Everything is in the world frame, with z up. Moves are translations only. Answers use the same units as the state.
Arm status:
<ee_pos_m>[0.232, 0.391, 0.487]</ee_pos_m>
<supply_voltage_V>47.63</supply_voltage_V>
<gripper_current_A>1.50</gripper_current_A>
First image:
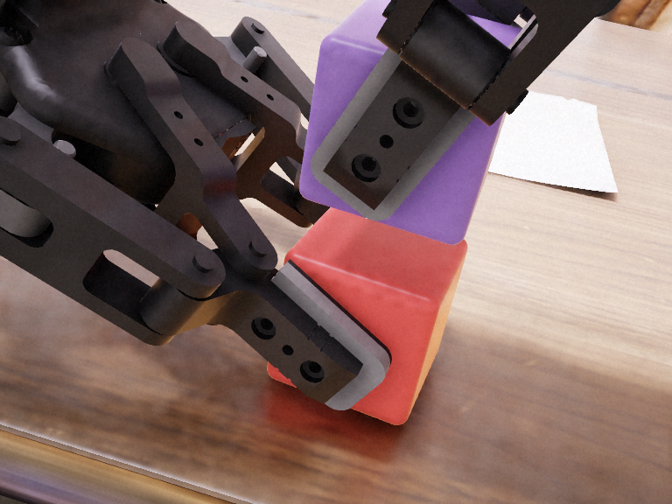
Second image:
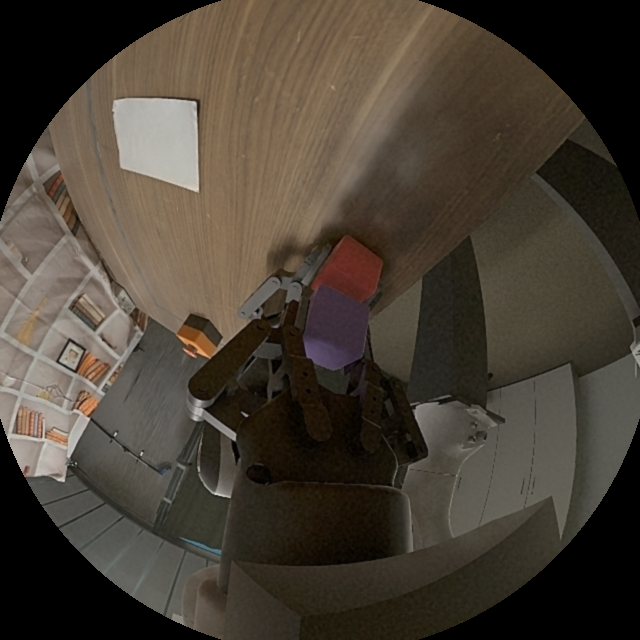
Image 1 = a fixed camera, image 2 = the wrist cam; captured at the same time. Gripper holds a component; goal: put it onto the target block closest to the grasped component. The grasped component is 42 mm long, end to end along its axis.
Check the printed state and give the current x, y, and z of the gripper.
[0.232, 0.391, 0.487]

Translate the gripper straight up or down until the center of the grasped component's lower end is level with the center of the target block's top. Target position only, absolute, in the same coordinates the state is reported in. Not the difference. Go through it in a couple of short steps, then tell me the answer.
Now at [0.232, 0.391, 0.487]
Move by [0.000, 0.000, -0.017]
x: 0.232 + 0.000 = 0.232
y: 0.391 + 0.000 = 0.391
z: 0.487 - 0.017 = 0.470
Answer: [0.232, 0.391, 0.470]
